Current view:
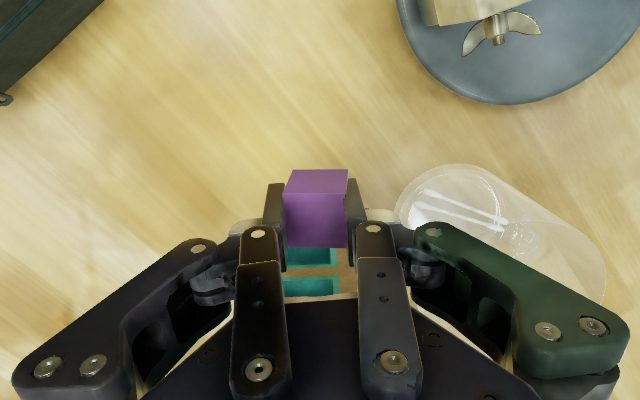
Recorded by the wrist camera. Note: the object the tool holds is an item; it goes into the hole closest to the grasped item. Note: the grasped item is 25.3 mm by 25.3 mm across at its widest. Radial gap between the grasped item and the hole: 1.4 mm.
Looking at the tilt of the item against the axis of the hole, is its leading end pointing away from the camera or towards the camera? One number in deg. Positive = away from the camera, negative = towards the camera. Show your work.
Leading end at (319, 232)
20 mm back along its center line: (317, 192)
If it were straight, that would be at (318, 191)
The difference has a component of 1.2 px towards the camera
At about 0.87 px/mm, that's 1.2 / 0.87 = 1.4 mm
Its tail end leans asin(1.4 / 20) = 4° that way, so its leading end points away from the camera
Answer: 4
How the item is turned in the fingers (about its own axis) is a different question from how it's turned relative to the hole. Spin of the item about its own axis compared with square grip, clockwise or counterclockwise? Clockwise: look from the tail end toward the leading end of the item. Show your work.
Across its leading end, its midline runs from (292, 231) to (348, 232)
Square in the fingers, that would run from (291, 234) to (347, 230)
So it's rolled about 9° clockwise
Answer: clockwise
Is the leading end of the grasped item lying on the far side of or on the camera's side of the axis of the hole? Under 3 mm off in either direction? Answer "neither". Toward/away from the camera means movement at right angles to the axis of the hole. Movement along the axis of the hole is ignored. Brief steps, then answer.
Leading end at (319, 232), hole at (304, 297)
Gap along the axis ≈ 30.4 mm
Pushed straight in, it lands at (321, 288)
Its miss has a component of 8.6 px away from the camera
Scale that way ≈ 1.29 px/mm
Offset = 8.6 / 1.29 = 6.7 mm
Answer: far side
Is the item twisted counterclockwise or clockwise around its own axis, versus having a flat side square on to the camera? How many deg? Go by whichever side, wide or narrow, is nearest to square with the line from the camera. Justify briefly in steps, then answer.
Across its leading end, its midline runs from (292, 231) to (348, 232)
Square to the camera, that would run from (291, 233) to (347, 230)
So it's rolled about 8° clockwise
Answer: clockwise, 8°
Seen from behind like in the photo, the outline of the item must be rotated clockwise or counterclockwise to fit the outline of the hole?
counterclockwise
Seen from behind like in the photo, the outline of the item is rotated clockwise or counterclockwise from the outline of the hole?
clockwise
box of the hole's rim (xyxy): [270, 279, 336, 319]
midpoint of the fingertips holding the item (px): (313, 203)
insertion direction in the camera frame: [0.03, 0.92, 0.39]
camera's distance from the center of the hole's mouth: 18.5 cm
